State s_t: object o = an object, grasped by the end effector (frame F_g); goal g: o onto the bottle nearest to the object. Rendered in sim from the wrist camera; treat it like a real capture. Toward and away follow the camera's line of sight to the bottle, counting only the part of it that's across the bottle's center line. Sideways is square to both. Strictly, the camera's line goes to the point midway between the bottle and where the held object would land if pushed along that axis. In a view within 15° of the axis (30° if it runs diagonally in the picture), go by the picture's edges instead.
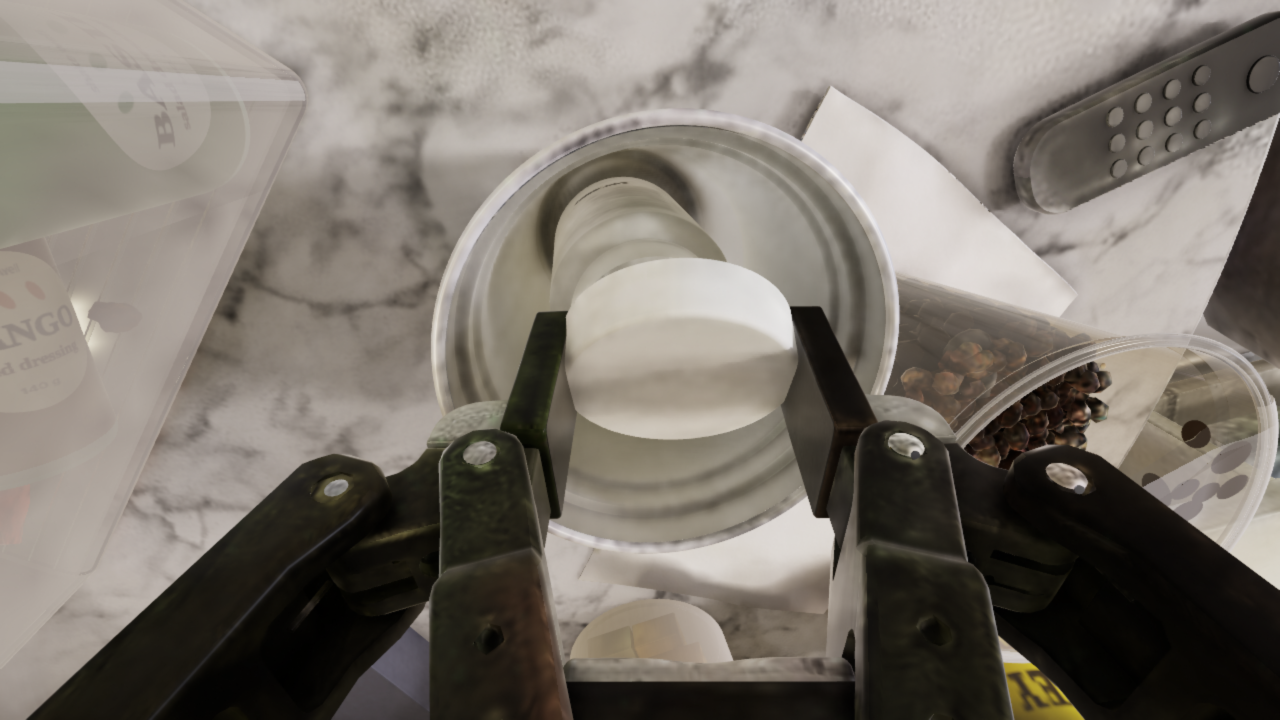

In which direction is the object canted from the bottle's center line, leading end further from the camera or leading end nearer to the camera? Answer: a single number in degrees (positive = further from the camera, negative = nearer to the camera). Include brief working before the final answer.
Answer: Leading end at (676, 335)
10 mm back along its center line: (679, 375)
If it were straight, that would be at (685, 354)
The difference has a component of 20.8 px further from the camera
At about 4.54 px/mm, that's 20.8 / 4.54 = 4.6 mm
Its tail end leans asin(4.6 / 10) = 27° that way, so its leading end points nearer to the camera
Answer: -27
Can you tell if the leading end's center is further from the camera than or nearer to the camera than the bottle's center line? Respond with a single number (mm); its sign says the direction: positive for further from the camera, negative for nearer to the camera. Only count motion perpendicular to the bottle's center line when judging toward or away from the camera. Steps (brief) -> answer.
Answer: Leading end at (676, 335), bottle at (654, 337)
Gap along the axis ≈ 19.6 mm
Pushed straight on, it lands at (662, 304)
Its miss has a component of 28.2 px nearer to the camera
Scale that way ≈ 3.83 px/mm
Offset = 28.2 / 3.83 = 7.4 mm
Answer: -7.4
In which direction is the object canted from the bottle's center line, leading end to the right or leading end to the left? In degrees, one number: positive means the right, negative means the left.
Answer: +15
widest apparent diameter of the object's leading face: 228 px
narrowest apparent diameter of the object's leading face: 136 px
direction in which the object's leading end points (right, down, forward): [-0.02, -0.83, 0.56]
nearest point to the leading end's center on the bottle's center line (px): (666, 372)
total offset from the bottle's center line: 8.8 mm
